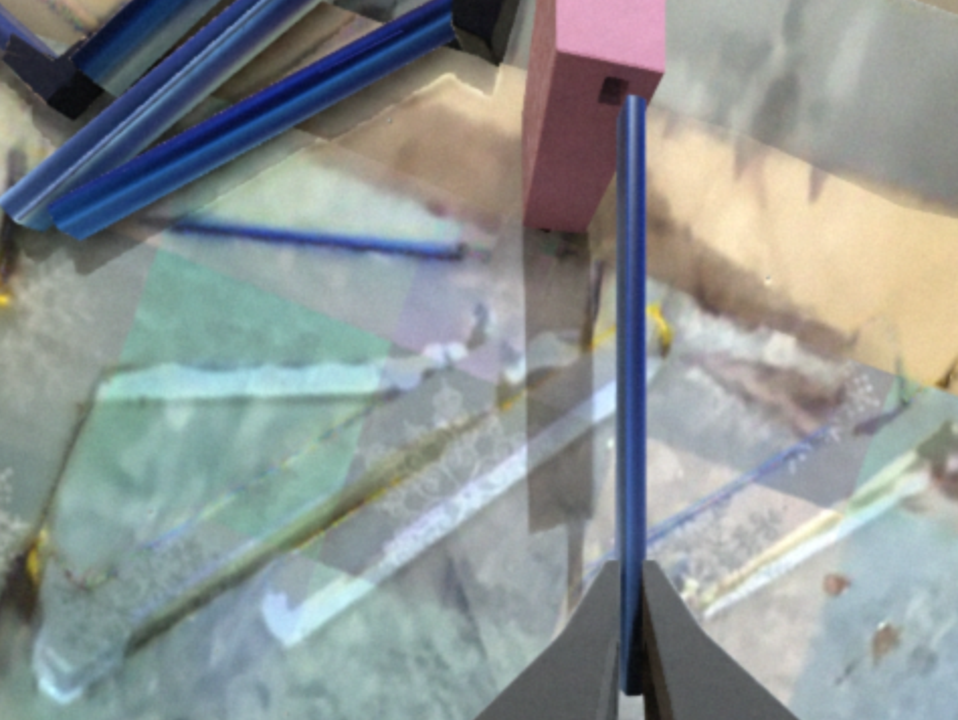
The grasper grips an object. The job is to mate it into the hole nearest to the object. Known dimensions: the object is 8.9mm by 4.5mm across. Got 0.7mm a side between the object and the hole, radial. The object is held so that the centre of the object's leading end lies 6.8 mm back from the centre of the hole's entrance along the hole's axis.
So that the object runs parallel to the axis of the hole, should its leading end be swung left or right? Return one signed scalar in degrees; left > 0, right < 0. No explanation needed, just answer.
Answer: 0.1

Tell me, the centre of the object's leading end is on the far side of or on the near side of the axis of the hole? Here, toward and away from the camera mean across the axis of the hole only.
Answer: Near side

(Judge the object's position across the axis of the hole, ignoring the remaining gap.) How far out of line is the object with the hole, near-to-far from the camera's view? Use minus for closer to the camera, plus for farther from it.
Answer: -5 mm

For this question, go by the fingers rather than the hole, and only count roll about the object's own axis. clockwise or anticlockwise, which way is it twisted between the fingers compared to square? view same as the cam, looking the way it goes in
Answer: clockwise

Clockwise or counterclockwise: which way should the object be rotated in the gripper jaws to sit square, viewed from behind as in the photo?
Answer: Counterclockwise

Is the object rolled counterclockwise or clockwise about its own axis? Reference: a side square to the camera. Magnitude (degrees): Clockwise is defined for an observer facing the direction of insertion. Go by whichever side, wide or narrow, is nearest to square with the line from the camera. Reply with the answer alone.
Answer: Clockwise, 18.1°

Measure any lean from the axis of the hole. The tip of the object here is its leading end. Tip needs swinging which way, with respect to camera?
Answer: Toward the camera.

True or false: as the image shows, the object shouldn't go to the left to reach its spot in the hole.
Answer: False

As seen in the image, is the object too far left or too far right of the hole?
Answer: Too far right

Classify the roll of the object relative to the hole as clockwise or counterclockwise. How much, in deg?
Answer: Clockwise, 2.8°

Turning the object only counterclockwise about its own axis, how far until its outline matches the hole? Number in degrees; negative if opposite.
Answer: 2.8
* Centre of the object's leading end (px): (631, 108)
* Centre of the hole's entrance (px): (613, 91)
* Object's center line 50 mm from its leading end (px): (630, 323)
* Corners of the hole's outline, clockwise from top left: (605, 75), (630, 80), (619, 106), (596, 102)
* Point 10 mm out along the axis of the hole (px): (613, 134)
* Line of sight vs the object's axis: 53.0°
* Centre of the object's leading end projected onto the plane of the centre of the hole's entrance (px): (631, 78)
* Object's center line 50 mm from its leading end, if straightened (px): (630, 329)
